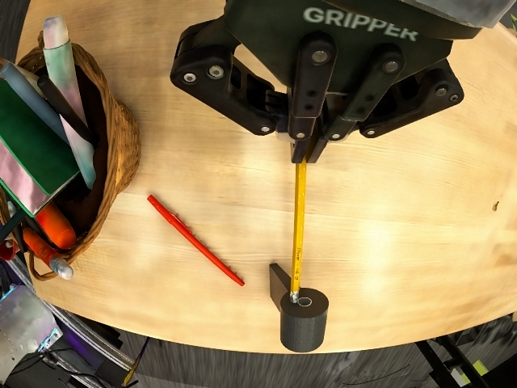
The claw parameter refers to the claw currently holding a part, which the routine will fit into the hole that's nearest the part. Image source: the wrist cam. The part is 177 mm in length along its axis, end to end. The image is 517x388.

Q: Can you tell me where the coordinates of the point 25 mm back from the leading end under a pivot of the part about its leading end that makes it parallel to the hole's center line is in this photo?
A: (294, 278)
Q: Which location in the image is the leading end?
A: (294, 300)
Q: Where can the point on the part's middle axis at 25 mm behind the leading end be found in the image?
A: (295, 279)
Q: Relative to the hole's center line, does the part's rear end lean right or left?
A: Right
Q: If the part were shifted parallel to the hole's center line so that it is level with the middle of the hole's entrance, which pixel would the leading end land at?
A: (294, 301)
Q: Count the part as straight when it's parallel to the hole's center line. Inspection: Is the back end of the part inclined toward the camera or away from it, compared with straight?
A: The back end is inclined 3.7° toward the camera.
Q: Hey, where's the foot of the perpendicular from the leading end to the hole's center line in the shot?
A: (304, 300)
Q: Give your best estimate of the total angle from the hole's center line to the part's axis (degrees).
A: 4.2
